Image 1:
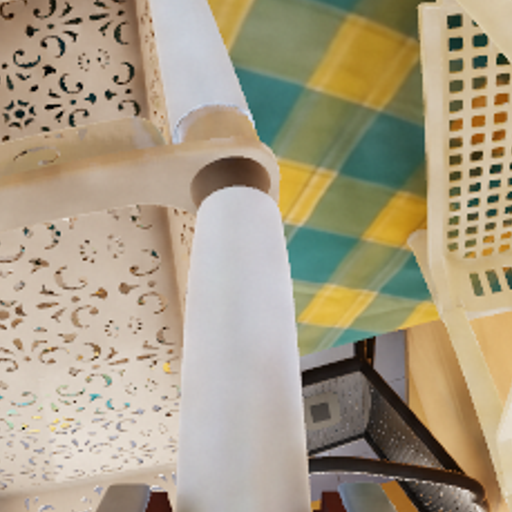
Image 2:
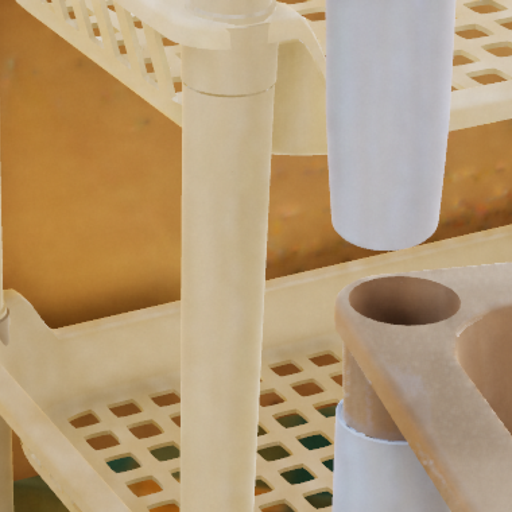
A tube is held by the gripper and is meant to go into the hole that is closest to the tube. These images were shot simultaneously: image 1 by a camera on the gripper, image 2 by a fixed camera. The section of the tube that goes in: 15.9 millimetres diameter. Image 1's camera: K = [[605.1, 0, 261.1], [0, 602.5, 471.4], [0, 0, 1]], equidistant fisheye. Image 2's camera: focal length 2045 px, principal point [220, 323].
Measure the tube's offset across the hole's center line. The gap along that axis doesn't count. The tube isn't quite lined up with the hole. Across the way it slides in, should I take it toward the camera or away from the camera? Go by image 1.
away

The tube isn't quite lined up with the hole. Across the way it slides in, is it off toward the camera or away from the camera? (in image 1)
toward

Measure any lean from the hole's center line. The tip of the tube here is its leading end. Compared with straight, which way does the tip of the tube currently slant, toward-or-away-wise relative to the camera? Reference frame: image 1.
Away from the camera

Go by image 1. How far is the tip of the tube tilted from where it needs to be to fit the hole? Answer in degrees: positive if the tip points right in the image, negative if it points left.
+8°

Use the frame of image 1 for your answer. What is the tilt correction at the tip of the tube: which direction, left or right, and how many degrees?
Left, 8°
